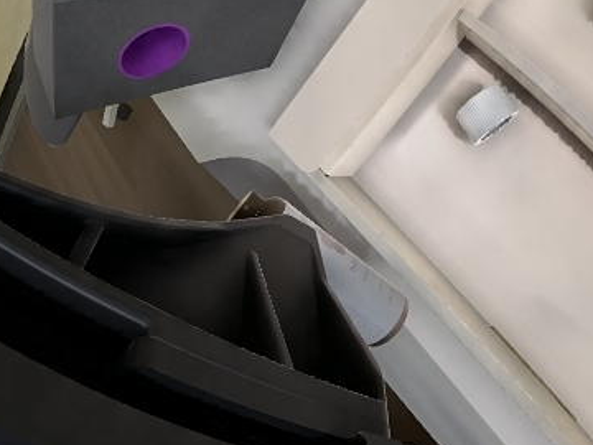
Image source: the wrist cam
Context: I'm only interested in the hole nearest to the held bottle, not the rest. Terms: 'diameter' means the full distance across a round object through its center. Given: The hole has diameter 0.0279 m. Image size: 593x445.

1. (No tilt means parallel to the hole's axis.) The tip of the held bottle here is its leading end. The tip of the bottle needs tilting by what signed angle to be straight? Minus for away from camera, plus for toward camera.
-22.4°
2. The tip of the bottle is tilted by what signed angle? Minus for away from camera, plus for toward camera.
+22.4°
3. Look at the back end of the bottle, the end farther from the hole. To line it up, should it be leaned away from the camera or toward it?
Toward it
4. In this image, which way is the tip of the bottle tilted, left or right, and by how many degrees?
Left, 22.9 degrees
